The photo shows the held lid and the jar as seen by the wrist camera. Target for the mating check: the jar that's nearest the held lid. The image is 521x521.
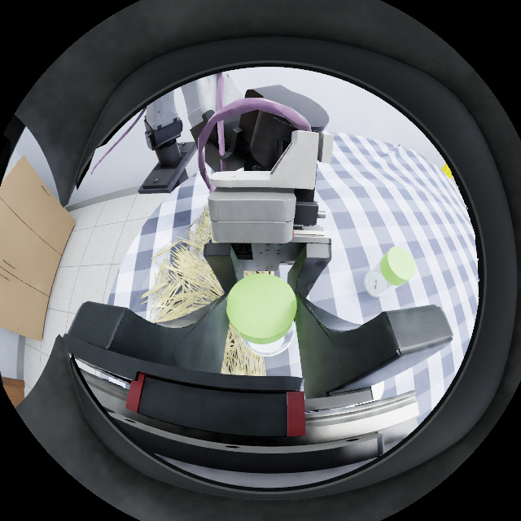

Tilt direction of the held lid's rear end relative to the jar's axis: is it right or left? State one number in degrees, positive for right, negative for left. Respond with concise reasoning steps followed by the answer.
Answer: Leading end at (262, 314)
20 mm back along its center line: (261, 304)
If it were straight, that would be at (262, 307)
The difference has a component of 1.1 px left
At about 1.43 px/mm, that's 1.1 / 1.43 = 0.8 mm
Its rear end leans asin(0.8 / 20) = 2° that way, so its leading end points right
=> -2

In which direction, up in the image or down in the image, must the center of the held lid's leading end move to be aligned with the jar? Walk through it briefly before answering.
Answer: Leading end at (262, 314), jar at (267, 326)
Gap along the axis ≈ 9.8 mm
Pushed straight on, it lands at (262, 316)
Its miss has a component of 10.2 px up in the image
Scale that way ≈ 1.17 px/mm
Offset = 10.2 / 1.17 = 8.7 mm
=> Down

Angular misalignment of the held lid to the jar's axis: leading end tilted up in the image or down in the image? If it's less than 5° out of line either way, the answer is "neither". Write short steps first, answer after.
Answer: Leading end at (262, 314)
20 mm back along its center line: (261, 304)
If it were straight, that would be at (262, 307)
The difference has a component of 3.6 px up in the image
At about 1.38 px/mm, that's 3.6 / 1.38 = 2.6 mm
Its rear end leans asin(2.6 / 20) = 7° that way, so its leading end points down in the image
=> Down

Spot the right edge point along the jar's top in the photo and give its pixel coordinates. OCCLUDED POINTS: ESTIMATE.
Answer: (294, 326)

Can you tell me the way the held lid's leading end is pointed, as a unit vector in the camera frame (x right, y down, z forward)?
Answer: [0.04, 0.58, 0.81]
